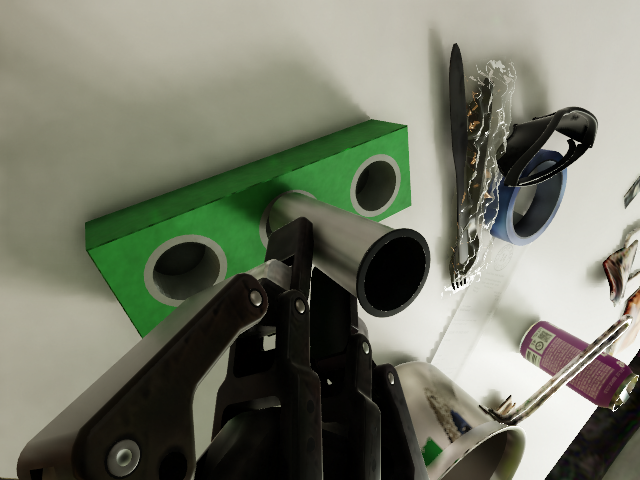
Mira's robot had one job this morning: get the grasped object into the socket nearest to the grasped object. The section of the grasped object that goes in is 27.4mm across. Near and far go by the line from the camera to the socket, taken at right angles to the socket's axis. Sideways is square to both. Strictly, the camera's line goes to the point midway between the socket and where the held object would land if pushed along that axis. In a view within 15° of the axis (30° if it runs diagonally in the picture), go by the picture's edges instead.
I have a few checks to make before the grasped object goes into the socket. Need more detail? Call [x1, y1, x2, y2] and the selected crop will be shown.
[190, 110, 450, 370]
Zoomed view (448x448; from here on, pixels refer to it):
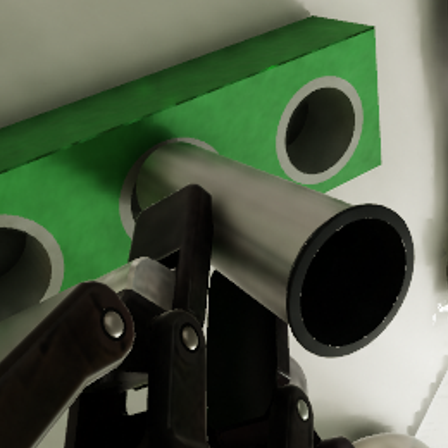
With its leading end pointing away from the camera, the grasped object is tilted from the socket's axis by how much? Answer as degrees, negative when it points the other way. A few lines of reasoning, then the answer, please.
If it were straight, the grasped object would be seen about 34° from end-on
It's seen about 30° from end-on
Its tail end leans 34 - 30 = 4° nearer to the camera, so its leading end points further from the camera
So: 4
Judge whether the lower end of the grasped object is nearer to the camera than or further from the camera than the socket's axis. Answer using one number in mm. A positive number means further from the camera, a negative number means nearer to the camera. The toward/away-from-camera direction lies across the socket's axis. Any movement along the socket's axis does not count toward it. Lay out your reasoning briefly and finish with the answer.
Leading end at [175, 184], socket at [176, 197]
Gap along the axis ≈ 5.0 mm
Pushed straight in, it lands at [168, 179]
Its miss has a component of 17.3 px nearer to the camera
Scale that way ≈ 2.64 px/mm
Offset = 17.3 / 2.64 = 6.6 mm
So: -6.6
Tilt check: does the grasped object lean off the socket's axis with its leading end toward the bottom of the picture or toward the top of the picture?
Down
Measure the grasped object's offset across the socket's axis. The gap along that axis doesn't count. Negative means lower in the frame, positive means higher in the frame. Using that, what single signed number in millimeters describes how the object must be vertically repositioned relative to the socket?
-3.1 mm
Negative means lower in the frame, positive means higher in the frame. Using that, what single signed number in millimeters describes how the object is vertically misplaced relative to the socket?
+3.1 mm
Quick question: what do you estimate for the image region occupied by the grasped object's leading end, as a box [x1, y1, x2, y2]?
[135, 141, 213, 225]
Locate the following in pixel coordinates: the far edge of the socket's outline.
[208, 219]
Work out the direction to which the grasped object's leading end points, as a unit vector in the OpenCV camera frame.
[-0.50, -0.30, 0.81]
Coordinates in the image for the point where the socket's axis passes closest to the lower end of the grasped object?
[184, 202]
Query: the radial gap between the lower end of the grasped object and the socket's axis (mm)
7.3
